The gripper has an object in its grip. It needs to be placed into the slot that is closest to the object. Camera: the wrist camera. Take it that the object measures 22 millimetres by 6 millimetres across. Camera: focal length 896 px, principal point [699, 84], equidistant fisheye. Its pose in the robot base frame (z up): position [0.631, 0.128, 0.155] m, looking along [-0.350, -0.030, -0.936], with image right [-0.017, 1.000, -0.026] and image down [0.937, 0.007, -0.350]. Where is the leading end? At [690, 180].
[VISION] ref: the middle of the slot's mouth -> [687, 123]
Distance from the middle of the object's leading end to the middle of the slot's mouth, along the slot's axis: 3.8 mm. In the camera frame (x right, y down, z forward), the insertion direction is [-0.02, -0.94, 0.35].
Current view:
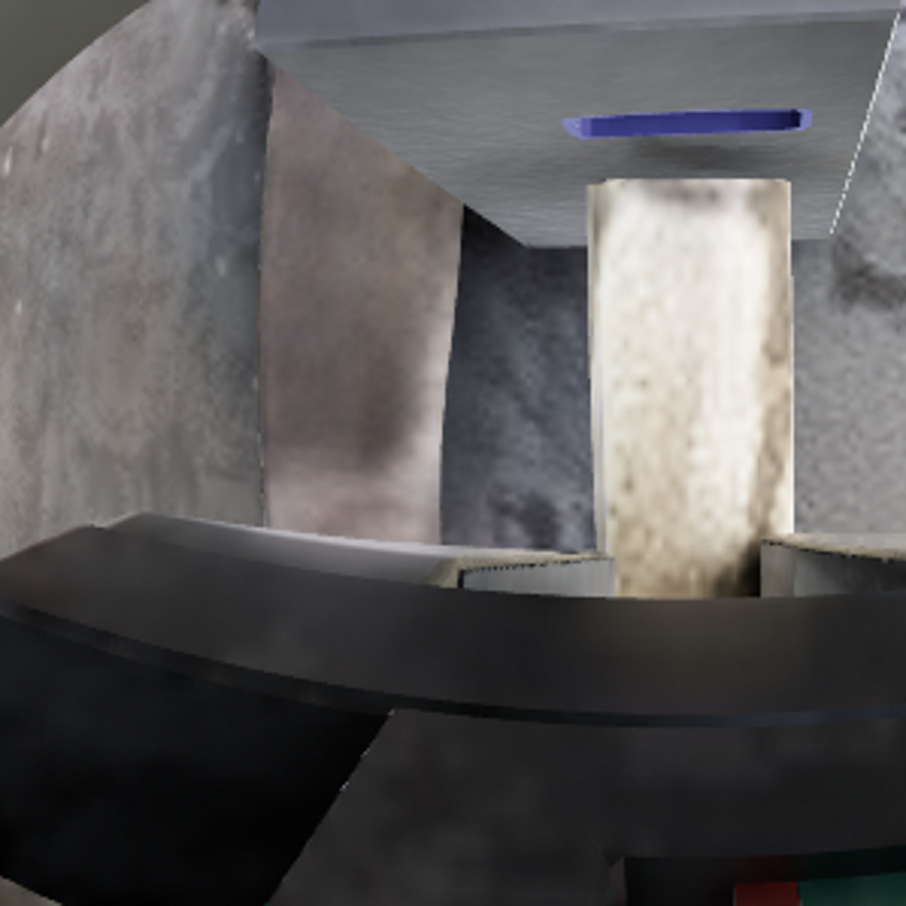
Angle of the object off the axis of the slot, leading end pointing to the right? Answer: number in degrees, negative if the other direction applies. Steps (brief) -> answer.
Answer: Leading end at [690, 180]
30 mm back along its center line: [695, 450]
If it were straight, that would be at [694, 460]
The difference has a component of 1.0 px to the right
At about 9.44 px/mm, that's 1.0 / 9.44 = 0.1 mm
Its back end leans asin(0.1 / 30) = 0° that way
=> 0
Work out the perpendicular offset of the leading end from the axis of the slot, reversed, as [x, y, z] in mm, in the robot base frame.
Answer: [0.0, 0.1, 8.4]
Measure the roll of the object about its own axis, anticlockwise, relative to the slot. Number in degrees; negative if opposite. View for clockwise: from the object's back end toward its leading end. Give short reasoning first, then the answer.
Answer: Across its leading end, its midline runs from [590, 180] to [783, 179]
Matched to the slot, that would run from [590, 182] to [791, 178]
So it's rolled about 23° clockwise
=> -23
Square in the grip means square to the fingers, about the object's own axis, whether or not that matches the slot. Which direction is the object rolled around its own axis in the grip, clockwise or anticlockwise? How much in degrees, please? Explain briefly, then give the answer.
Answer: Across its leading end, its midline runs from [590, 180] to [783, 179]
Square in the fingers, that would run from [589, 181] to [791, 178]
So it's rolled about 18° clockwise
=> clockwise, 18°
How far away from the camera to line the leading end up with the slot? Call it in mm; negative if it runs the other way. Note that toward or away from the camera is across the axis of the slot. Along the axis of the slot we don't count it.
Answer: -8.4
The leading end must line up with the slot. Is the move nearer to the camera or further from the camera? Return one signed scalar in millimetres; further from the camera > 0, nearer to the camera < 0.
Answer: -8.4
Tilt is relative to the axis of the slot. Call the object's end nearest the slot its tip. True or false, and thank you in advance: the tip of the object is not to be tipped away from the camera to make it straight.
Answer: False
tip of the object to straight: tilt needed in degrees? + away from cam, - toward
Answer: +13°
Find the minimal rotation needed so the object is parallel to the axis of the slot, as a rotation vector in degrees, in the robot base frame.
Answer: [0, -13, 0]
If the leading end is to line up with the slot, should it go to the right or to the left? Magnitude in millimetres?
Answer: left, 0.2 mm
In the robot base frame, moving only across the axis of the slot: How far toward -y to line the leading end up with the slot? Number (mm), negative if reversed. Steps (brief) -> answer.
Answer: Move to the right ≈ -0.2 mm, along [-0.03, 1.00, -0.03]
Move further from the camera ≈ -8.4 mm, along [0.00, -0.03, -1.00]
y: -0.2 × 1.0 + -8.4 × -0.03 = 0.1 mm
=> -0.1
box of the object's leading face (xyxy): [589, 179, 786, 181]
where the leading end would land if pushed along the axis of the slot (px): [689, 147]
